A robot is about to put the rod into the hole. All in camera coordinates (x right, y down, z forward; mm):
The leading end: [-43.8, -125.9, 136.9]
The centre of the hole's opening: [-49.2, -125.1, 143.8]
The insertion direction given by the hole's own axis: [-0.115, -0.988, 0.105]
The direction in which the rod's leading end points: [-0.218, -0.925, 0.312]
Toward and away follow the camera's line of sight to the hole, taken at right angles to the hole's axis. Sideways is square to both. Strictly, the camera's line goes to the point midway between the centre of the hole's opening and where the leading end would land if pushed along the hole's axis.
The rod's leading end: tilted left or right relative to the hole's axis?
Left

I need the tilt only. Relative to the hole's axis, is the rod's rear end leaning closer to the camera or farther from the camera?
Closer

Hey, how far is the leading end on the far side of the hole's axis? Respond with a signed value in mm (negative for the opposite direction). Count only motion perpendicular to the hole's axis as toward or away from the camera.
-8.0

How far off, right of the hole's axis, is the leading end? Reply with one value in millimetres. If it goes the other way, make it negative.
3.6
